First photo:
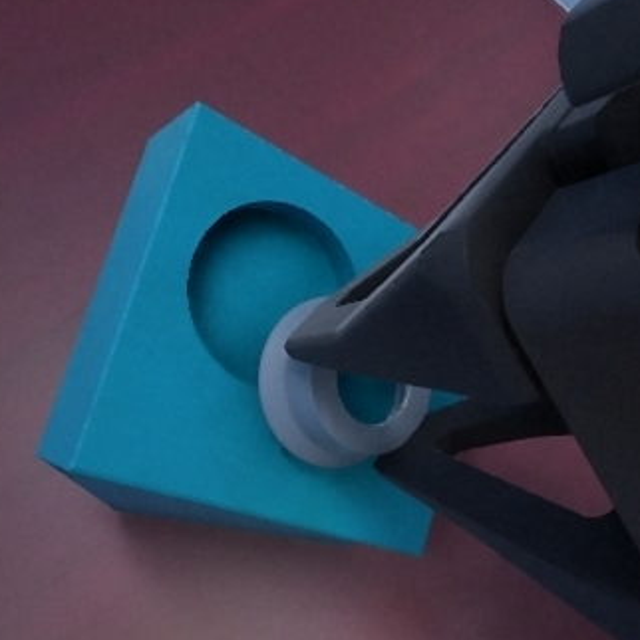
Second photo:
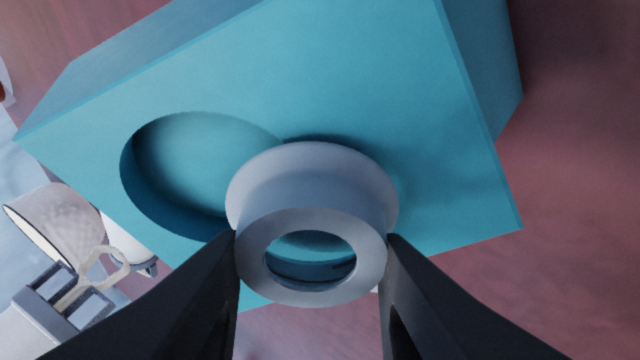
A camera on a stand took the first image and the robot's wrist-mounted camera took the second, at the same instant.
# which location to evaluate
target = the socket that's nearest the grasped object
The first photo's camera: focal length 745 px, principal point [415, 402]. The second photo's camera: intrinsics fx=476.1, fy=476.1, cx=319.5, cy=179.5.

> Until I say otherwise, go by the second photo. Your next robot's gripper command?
Swing the grasped object's tail end 3° away from the camera, pivoting on its leading end. Shift the grasped object 22.1 mm left. Then slide it straight in.
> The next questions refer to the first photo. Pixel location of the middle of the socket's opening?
[280, 296]
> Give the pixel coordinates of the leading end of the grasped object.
[335, 382]
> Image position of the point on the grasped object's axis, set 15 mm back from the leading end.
[374, 380]
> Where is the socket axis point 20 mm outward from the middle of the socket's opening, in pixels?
[327, 288]
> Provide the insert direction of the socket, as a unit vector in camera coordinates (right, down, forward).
[-0.60, -0.04, 0.80]
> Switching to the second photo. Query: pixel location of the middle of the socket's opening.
[214, 186]
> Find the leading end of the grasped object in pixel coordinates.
[312, 209]
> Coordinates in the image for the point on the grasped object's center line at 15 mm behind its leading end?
[310, 262]
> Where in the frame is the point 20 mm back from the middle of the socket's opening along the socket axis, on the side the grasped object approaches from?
[196, 259]
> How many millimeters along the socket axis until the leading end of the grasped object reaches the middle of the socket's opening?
3.2 mm
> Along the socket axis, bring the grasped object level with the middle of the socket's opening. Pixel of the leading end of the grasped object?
[312, 199]
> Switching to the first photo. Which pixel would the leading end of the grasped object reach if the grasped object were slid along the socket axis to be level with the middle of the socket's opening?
[328, 382]
